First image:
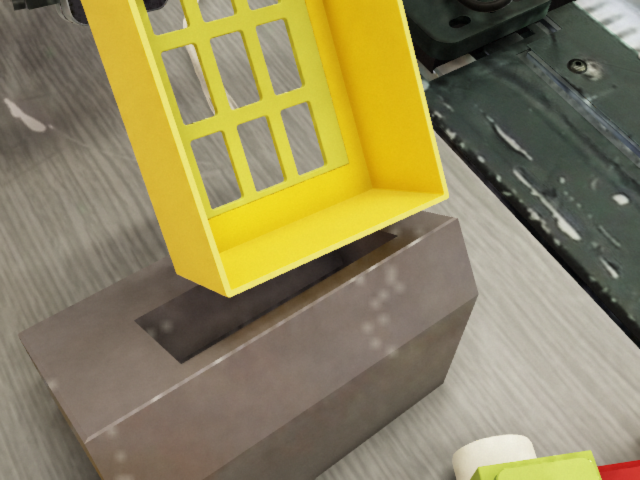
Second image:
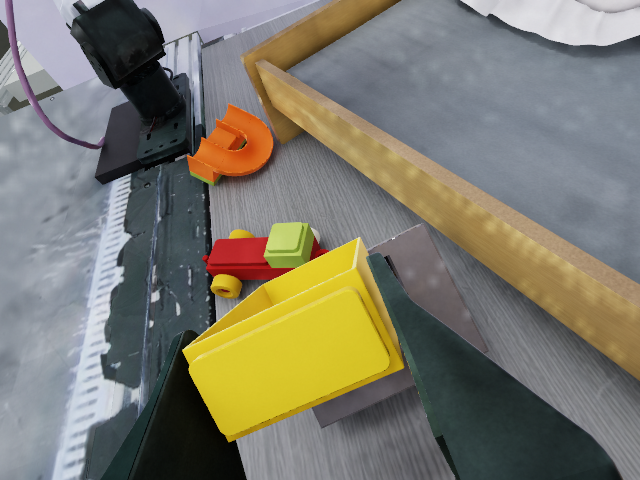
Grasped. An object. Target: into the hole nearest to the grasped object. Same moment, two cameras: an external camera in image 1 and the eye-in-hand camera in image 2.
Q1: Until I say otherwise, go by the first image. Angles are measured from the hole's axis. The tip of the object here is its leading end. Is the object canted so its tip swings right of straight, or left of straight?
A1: Left
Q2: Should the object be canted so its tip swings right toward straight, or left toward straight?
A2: Right
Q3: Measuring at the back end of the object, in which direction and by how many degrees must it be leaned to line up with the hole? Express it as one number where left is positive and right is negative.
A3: +3°
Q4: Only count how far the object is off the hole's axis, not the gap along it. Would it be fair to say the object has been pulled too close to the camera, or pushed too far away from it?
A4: pulled
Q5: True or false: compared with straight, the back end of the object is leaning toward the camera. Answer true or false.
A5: false
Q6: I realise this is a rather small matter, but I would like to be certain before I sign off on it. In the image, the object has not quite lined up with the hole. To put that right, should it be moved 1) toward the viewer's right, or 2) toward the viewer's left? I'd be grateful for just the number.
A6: 2
